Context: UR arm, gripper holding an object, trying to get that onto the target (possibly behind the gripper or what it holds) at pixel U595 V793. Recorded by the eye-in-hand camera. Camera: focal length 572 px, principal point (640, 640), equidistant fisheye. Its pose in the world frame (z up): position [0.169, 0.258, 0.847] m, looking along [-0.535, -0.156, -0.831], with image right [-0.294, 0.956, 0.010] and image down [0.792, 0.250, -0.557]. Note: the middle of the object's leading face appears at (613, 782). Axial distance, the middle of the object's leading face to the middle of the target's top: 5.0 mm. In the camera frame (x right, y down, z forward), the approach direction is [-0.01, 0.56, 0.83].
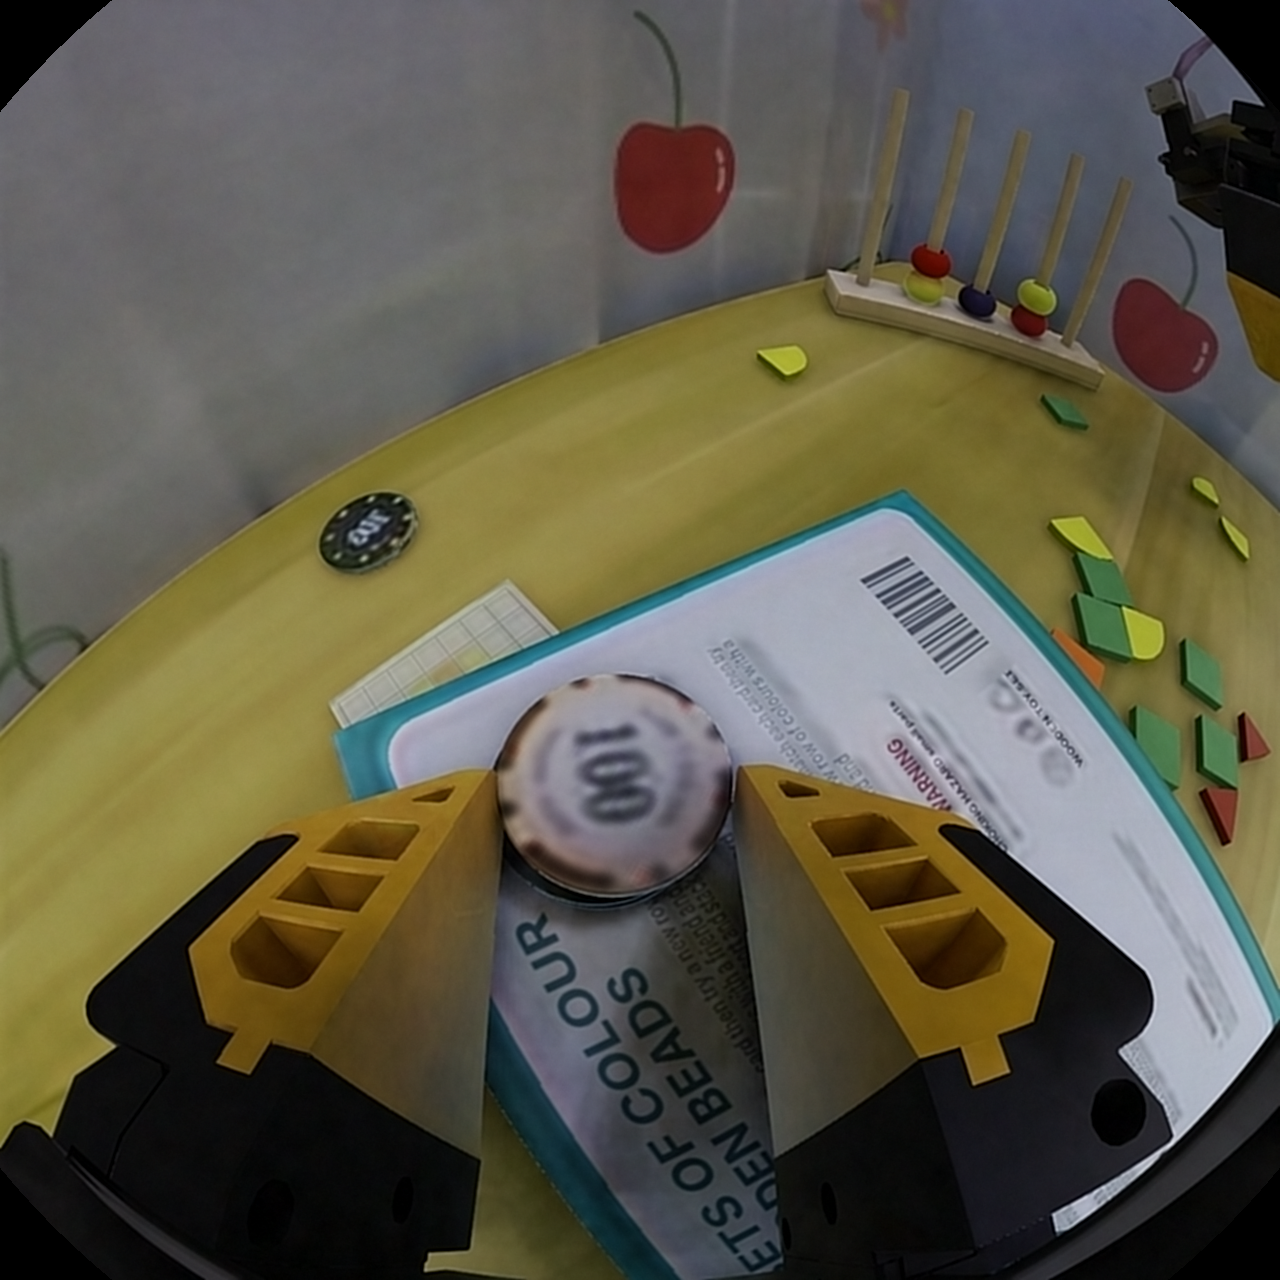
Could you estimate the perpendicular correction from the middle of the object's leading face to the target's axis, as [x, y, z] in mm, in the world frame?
[1.4, -3.2, 0.0]

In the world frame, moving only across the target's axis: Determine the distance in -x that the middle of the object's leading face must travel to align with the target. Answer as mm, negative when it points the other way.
-1.4

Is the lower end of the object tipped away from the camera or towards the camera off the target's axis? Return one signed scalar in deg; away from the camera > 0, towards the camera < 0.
-1

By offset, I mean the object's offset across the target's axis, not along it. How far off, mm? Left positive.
-3.5 mm

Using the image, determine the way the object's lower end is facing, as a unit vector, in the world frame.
[0.00, 0.02, -1.00]
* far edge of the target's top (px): (582, 695)
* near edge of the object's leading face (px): (631, 896)
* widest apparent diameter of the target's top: 221 px
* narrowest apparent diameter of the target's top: 207 px
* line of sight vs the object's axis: 20°
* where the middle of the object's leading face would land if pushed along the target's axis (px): (614, 791)
